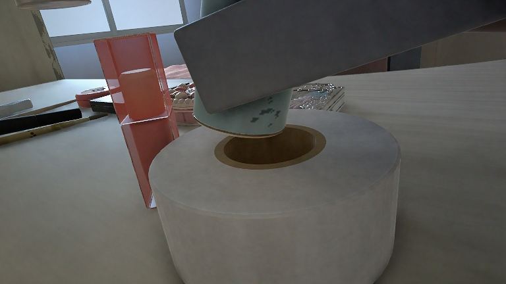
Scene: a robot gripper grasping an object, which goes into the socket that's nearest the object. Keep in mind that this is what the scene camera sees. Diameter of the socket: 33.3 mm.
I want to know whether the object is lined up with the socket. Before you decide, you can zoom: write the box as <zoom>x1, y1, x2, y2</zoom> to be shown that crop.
<zoom>120, 0, 400, 280</zoom>
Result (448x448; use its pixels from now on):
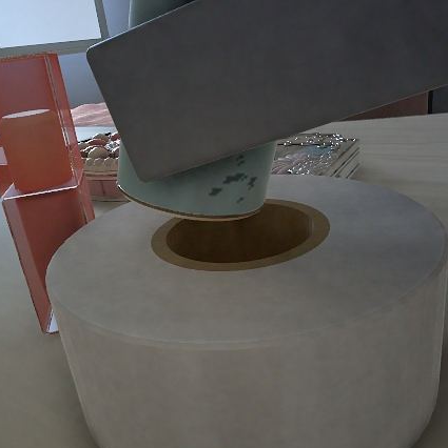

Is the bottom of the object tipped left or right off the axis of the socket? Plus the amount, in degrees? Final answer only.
left, 16°

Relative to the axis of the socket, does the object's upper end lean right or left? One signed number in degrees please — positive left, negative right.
-16

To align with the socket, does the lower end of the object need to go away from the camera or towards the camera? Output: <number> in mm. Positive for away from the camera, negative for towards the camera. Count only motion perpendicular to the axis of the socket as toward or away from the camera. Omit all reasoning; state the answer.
-1

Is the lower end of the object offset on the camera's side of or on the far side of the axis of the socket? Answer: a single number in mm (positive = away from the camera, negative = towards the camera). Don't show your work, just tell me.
1

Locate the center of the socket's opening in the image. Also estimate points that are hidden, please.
x=238, y=228

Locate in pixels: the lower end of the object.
x=191, y=194

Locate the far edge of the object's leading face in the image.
x=191, y=174

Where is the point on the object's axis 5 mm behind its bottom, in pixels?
x=194, y=172

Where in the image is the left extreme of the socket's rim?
x=165, y=238

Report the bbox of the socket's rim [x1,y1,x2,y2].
[166, 203, 313, 263]

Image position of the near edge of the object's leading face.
x=190, y=222

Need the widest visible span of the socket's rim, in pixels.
149 px

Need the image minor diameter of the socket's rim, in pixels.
58 px

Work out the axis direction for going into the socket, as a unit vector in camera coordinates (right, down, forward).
[0.12, 0.92, 0.38]

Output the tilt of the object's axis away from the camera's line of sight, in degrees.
72°

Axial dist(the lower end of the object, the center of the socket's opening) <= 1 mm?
no

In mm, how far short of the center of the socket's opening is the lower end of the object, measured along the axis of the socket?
9 mm

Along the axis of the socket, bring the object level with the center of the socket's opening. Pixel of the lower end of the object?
x=196, y=232
